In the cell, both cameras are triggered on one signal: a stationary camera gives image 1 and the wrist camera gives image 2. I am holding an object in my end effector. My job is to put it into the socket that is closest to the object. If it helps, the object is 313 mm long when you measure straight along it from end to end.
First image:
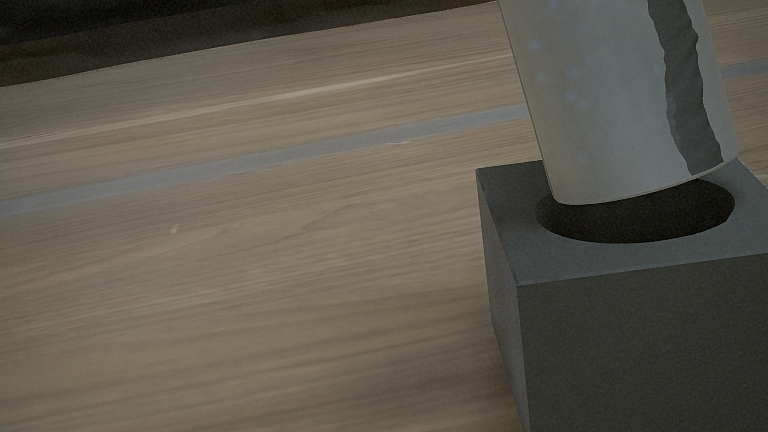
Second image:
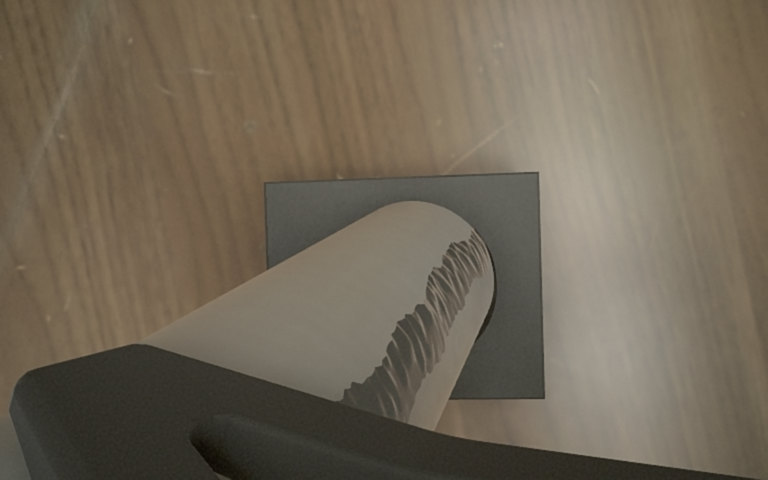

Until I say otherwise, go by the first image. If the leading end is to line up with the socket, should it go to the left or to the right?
Left

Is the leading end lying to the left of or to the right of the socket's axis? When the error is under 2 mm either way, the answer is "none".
Right

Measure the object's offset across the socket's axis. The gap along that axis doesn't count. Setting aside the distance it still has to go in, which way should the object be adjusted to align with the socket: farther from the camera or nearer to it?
Nearer

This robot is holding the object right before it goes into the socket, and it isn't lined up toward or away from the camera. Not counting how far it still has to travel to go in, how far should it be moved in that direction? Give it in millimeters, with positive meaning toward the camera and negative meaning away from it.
+0.6 mm

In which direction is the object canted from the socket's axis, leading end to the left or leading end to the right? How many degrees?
Right, 11.0°

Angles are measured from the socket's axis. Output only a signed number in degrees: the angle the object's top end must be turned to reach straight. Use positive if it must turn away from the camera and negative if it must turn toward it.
-7.7
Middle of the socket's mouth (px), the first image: [633, 206]
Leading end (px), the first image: [644, 176]
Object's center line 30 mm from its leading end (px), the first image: [612, 55]
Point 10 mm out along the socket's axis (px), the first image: [630, 167]
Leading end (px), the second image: [414, 279]
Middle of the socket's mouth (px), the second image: [416, 287]
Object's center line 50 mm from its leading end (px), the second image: [363, 333]
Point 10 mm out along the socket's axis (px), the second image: [413, 291]
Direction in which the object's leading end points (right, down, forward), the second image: [0.27, -0.19, 0.95]
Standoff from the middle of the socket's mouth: 7.3 mm
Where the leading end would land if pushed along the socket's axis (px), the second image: [415, 277]
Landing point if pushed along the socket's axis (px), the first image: [646, 204]
